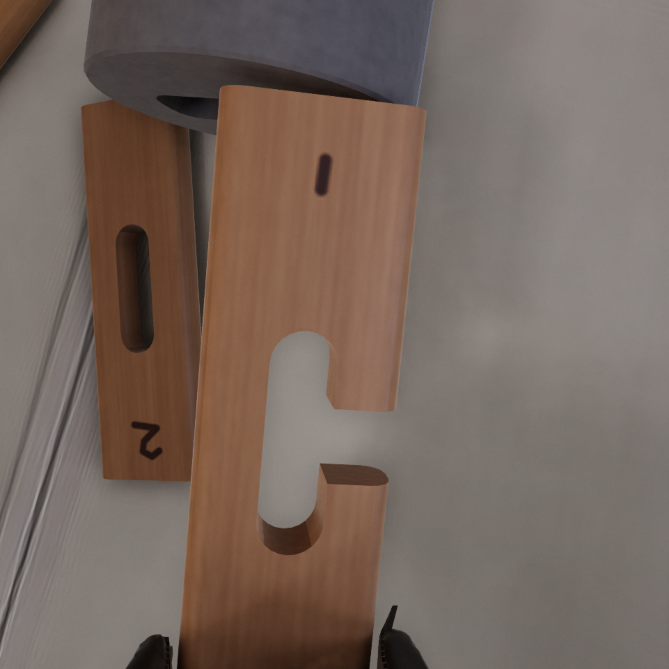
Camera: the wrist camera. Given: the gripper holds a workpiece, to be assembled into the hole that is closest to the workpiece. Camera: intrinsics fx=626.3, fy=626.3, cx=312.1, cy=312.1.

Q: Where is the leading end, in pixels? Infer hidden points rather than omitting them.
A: (323, 103)
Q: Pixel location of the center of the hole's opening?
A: (252, 112)
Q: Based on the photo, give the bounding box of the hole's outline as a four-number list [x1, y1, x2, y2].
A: [156, 95, 350, 128]
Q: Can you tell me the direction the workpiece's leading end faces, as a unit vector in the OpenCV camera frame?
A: [0.09, -0.99, -0.09]
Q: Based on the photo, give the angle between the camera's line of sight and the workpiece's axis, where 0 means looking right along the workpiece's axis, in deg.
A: 76.5°
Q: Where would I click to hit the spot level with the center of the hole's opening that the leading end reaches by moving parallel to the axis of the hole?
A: (326, 87)
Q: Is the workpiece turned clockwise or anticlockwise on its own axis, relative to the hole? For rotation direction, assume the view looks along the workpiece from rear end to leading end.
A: Clockwise
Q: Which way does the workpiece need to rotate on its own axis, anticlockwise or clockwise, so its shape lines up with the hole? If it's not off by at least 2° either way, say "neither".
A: Anticlockwise
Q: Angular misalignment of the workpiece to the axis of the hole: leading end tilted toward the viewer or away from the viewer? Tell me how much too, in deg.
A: Toward, 1.2°
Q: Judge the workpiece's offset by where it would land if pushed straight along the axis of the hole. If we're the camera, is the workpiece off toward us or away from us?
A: toward us
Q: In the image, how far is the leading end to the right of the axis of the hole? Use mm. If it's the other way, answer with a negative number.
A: +10.2
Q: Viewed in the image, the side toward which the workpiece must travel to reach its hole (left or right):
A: Left
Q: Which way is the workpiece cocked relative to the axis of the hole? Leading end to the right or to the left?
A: Left
